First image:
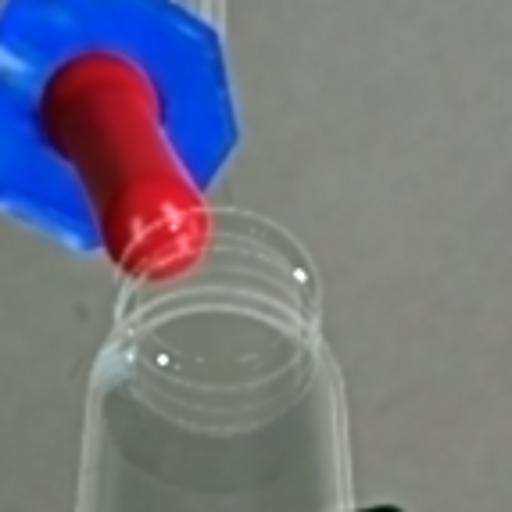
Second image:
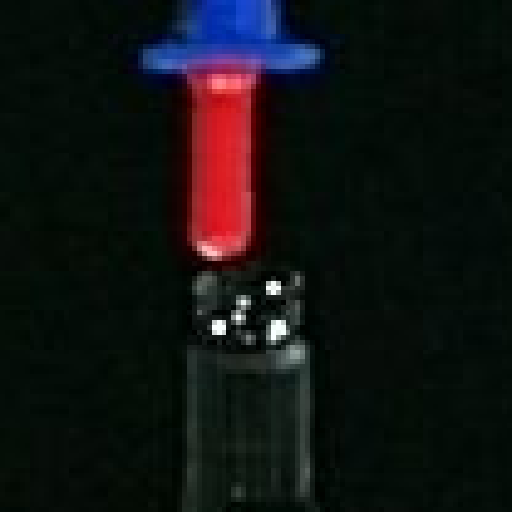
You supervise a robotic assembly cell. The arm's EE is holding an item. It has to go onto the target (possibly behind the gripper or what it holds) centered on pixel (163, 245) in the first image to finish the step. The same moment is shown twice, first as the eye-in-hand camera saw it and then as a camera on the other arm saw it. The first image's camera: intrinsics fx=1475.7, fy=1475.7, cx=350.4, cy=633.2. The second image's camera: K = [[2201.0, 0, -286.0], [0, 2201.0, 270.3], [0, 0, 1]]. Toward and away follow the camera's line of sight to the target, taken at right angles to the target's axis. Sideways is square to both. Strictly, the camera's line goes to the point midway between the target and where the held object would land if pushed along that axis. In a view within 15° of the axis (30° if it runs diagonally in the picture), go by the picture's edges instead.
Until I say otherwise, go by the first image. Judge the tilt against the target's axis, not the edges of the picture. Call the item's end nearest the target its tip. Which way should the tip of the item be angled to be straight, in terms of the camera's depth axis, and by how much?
Away from the camera, 3°
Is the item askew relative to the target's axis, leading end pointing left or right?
Right
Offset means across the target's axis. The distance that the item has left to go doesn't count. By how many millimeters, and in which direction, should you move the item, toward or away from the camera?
5.8 mm toward the camera
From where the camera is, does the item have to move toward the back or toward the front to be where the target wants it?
front
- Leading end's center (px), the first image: [218, 293]
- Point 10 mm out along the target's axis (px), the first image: [183, 284]
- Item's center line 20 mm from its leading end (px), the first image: [217, 408]
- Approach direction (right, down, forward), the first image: [-0.30, -0.61, 0.73]
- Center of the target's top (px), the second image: [219, 255]
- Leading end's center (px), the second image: [247, 277]
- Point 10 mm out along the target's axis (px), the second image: [219, 299]
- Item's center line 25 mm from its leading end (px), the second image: [248, 381]
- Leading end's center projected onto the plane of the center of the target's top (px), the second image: [247, 256]
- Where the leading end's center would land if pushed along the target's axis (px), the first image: [208, 275]
